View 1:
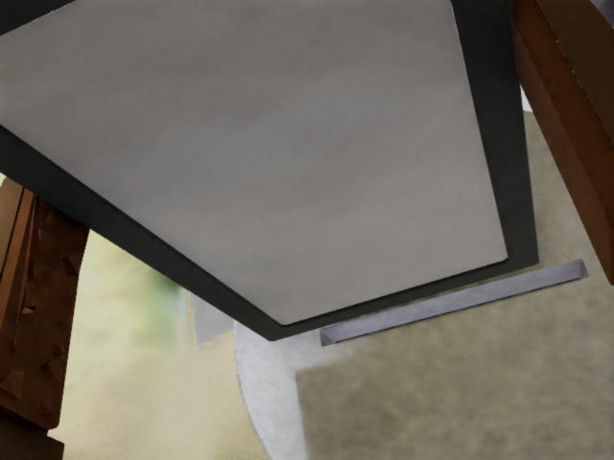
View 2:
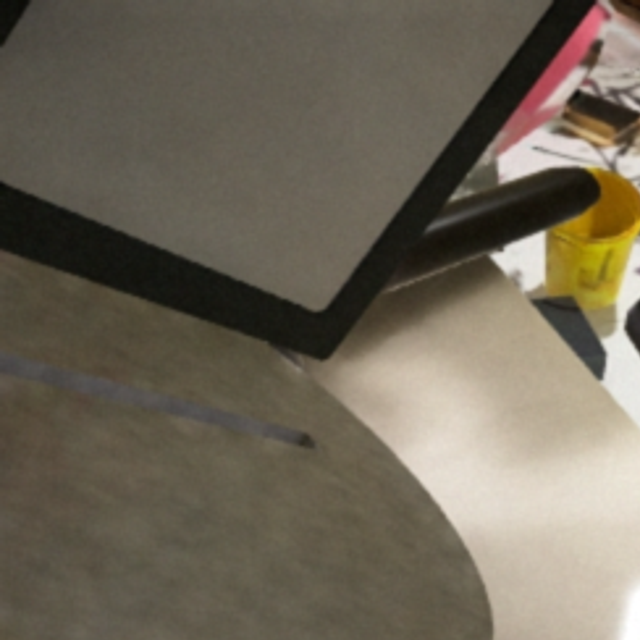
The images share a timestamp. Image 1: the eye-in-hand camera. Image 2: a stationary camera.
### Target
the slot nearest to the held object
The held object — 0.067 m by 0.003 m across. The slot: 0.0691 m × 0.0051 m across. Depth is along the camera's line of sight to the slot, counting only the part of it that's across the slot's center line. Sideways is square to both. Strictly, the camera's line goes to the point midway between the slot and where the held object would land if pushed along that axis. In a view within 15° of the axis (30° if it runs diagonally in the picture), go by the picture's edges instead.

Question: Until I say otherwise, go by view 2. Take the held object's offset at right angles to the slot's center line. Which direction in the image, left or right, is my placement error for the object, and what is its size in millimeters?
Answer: Left, 7.1 mm
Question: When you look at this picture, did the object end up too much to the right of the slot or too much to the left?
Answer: left
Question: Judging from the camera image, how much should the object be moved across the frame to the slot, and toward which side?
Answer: 7.1 mm toward the right
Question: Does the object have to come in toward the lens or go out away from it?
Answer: out
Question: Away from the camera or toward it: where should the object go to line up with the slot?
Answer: Away from it
